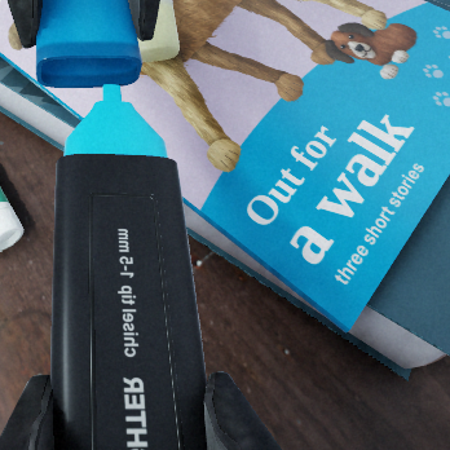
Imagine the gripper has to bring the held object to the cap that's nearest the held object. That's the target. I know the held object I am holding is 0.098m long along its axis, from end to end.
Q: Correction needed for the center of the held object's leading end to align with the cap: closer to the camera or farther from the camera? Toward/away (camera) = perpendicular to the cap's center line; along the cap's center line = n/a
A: closer

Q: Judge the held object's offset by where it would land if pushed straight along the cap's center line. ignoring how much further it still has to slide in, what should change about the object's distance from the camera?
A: make it closer

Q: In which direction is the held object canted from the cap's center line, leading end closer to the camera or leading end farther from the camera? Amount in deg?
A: farther, 5°

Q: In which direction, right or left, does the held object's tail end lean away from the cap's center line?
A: left

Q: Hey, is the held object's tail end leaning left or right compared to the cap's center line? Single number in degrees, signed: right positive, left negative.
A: -3

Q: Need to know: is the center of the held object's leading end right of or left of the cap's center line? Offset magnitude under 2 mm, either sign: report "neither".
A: right
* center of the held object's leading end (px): (111,85)
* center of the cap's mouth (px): (89,72)
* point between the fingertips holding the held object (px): (127,400)
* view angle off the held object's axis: 49°
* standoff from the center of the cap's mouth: 0.19 cm
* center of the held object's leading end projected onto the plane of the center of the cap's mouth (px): (110,79)
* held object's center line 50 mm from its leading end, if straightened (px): (136,287)
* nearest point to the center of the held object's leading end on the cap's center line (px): (89,78)
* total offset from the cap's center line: 0.66 cm
